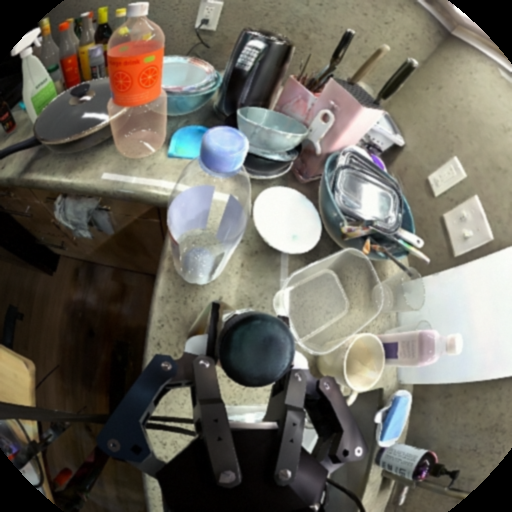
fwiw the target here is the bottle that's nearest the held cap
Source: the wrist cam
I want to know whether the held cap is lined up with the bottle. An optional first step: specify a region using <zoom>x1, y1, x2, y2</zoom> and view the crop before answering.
<zoom>190, 290, 300, 400</zoom>
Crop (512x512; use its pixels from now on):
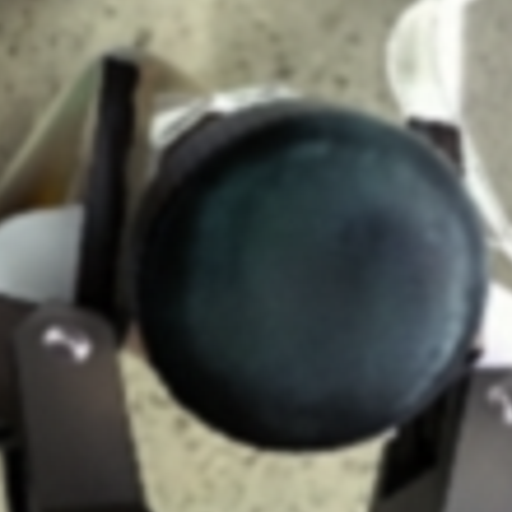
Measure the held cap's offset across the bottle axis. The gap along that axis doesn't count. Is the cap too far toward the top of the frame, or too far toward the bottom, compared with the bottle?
Too far toward the bottom
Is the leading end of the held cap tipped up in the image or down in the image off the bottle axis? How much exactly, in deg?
13° up
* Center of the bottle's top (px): (266, 216)
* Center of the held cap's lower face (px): (293, 259)
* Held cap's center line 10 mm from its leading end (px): (313, 282)
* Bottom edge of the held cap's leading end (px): (265, 410)
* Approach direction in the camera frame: [-0.30, 0.33, 0.90]
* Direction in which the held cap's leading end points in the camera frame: [-0.24, 0.12, 0.96]
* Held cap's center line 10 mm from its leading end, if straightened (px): (318, 263)
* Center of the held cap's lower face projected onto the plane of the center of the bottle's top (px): (268, 254)
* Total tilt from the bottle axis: 13°
